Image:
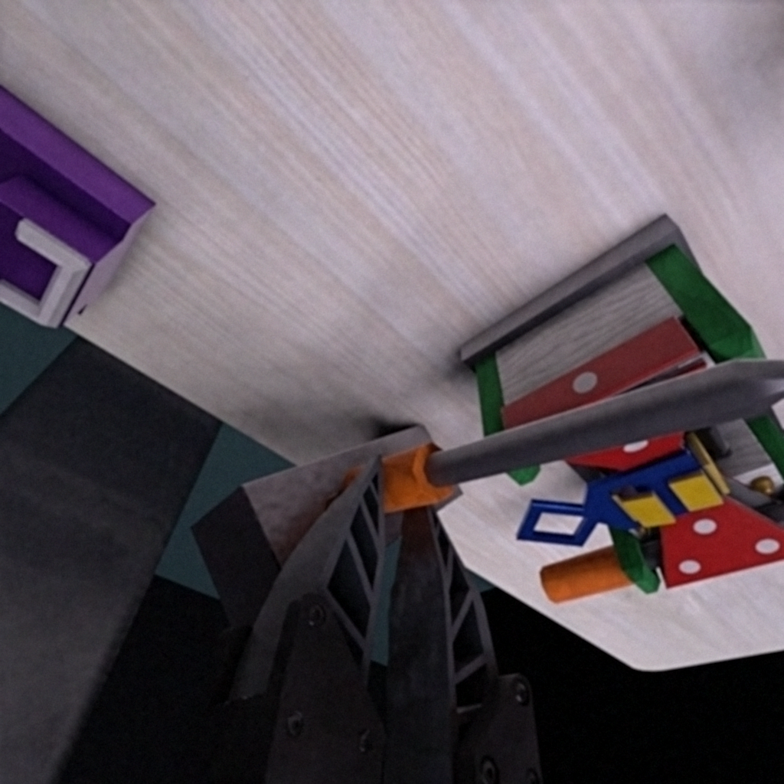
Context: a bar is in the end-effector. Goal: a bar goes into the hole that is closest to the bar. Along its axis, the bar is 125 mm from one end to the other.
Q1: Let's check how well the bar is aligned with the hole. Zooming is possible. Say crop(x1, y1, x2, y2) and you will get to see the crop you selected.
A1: crop(300, 380, 500, 580)
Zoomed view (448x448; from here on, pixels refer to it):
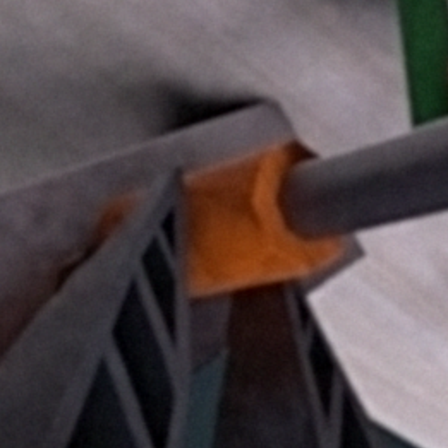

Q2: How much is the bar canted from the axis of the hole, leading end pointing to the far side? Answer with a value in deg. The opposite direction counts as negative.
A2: 12

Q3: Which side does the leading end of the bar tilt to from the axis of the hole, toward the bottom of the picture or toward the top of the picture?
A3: Up

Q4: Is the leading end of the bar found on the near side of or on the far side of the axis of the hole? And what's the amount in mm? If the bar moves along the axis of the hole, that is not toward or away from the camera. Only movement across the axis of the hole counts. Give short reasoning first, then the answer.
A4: Leading end at (136, 249), hole at (102, 307)
Gap along the axis ≈ 3.9 mm
Pushed straight in, it lands at (121, 258)
Its miss has a component of 40.7 px to the far side
Scale that way ≈ 4.46 px/mm
Offset = 40.7 / 4.46 = 9.1 mm
So: Far side, 9.1 mm

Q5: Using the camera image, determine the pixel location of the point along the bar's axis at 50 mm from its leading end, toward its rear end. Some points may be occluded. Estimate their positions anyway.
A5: (365, 187)

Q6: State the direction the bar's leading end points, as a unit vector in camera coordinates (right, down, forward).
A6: [-0.63, 0.31, 0.71]

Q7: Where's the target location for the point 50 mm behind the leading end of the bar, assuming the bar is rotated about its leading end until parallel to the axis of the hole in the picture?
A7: (369, 103)
